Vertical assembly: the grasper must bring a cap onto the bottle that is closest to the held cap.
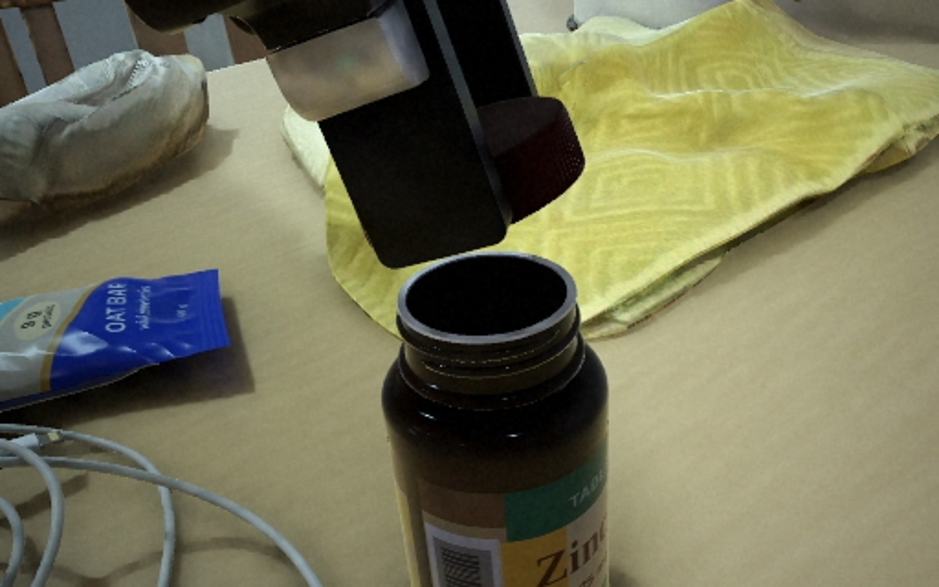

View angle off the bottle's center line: 60 deg
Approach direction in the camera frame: [0.08, 0.87, 0.49]
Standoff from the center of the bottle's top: 21 mm
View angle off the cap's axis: 72 deg
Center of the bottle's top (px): x=486, y=291

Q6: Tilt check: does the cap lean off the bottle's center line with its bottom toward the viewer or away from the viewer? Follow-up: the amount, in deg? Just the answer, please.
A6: Toward, 5 deg
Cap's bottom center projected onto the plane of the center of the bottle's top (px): x=483, y=301

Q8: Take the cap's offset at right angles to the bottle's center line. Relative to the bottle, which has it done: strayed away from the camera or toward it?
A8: toward

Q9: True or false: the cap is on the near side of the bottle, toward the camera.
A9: True

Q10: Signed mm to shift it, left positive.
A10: -1 mm
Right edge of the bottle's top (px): x=577, y=283
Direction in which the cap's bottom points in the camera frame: [0.35, 0.85, 0.40]

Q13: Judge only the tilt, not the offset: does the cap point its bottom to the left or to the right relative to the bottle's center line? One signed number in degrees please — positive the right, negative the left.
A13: 16

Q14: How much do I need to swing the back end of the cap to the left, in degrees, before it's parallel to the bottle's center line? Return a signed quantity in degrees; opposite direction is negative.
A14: -16
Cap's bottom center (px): x=474, y=197
